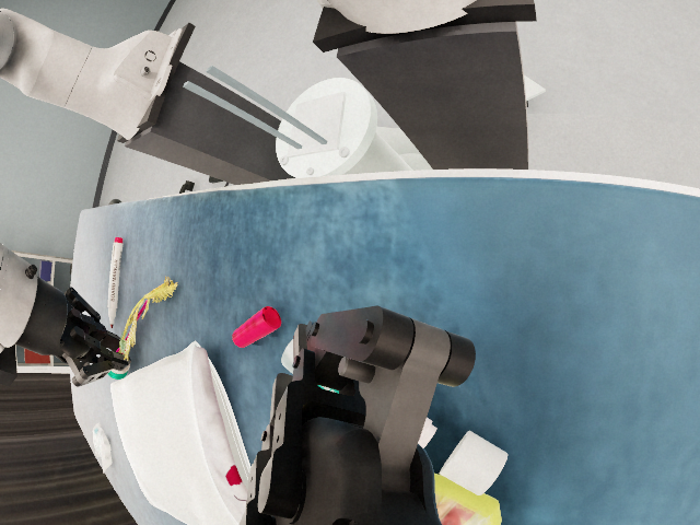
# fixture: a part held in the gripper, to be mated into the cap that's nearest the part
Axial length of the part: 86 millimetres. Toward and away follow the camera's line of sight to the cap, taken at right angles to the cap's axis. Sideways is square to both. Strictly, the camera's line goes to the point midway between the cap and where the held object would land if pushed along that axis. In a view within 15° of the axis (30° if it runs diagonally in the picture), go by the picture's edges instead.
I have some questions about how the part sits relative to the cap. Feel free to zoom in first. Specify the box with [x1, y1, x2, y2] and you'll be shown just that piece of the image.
[390, 410, 500, 520]
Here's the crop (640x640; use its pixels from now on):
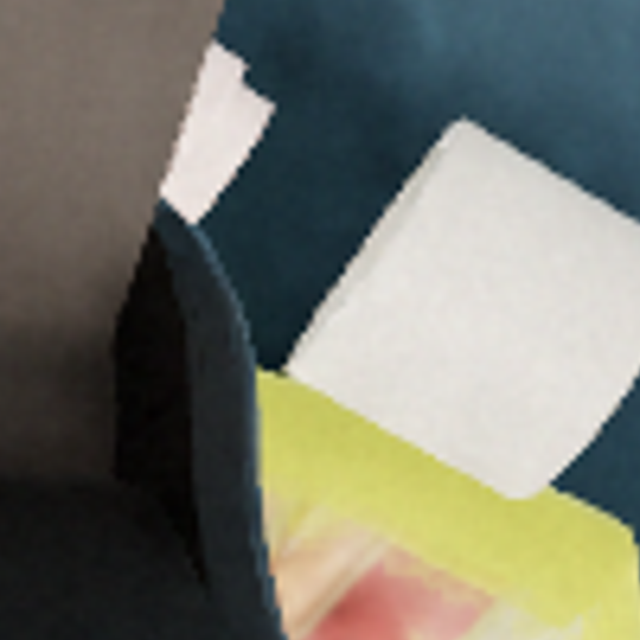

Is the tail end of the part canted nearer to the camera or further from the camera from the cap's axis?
Nearer

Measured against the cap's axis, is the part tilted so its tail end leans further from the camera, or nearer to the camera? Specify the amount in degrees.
Nearer, 6°

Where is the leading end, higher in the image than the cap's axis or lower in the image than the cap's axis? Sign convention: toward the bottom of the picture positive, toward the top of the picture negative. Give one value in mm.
+4.0

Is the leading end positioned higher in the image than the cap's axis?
No

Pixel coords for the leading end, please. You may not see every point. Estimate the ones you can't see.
(207, 195)

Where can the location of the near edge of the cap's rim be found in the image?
(382, 247)

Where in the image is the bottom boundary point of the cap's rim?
(296, 353)

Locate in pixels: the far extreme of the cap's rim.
(367, 242)

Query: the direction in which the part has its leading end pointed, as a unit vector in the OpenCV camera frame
[0.77, 0.47, -0.43]

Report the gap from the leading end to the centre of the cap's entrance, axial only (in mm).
14.6 mm

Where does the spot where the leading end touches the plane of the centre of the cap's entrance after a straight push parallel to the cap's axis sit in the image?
(349, 284)
